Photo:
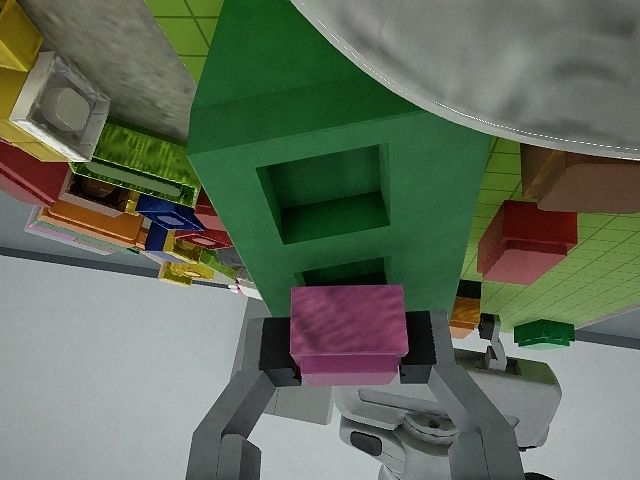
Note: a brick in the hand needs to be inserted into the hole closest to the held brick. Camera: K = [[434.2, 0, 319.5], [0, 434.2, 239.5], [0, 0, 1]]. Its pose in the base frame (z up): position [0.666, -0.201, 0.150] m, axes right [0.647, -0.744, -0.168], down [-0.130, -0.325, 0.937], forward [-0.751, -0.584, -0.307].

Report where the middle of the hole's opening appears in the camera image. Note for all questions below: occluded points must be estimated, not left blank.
(346, 288)
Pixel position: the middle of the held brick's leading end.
(346, 301)
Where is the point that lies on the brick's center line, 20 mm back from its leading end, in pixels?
(348, 366)
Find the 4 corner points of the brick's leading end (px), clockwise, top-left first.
(291, 286), (402, 283), (391, 314), (300, 316)
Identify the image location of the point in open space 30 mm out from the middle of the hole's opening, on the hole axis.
(361, 370)
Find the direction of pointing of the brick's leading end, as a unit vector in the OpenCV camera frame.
[-0.01, -0.90, 0.43]
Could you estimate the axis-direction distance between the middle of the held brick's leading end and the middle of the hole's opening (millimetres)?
11.8 mm
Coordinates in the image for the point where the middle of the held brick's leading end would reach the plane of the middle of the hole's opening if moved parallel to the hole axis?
(340, 270)
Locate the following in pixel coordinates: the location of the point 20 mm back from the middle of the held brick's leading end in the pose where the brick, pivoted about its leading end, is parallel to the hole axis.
(356, 362)
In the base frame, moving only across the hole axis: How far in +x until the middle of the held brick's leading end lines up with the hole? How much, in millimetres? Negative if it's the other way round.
-6.7
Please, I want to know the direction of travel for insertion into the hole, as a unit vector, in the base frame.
[-0.42, 0.00, -0.91]
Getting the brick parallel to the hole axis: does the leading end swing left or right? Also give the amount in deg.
Left, 7.8°
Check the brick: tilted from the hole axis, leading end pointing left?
No
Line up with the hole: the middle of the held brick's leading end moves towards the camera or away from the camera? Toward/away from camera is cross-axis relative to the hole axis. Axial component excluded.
Away
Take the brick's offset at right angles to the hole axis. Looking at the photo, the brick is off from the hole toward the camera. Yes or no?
Yes
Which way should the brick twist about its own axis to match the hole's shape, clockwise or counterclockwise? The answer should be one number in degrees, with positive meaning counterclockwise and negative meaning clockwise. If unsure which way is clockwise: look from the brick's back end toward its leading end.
5.0
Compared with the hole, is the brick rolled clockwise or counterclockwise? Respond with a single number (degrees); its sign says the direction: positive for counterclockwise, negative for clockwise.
-5.0
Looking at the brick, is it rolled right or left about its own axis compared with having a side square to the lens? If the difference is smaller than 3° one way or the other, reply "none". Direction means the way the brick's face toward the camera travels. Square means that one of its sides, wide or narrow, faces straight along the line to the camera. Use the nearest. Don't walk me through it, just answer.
none
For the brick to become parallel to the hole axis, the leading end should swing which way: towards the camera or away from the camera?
Away
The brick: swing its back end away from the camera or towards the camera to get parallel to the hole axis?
Towards
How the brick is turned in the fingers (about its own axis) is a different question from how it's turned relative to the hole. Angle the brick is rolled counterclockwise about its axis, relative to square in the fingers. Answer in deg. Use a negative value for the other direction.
-4.9
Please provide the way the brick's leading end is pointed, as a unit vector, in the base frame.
[-0.21, 0.05, -0.98]
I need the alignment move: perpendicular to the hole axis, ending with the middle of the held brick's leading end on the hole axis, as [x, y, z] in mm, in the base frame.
[-6.7, -10.1, 3.1]
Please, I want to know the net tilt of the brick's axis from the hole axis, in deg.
13.0°
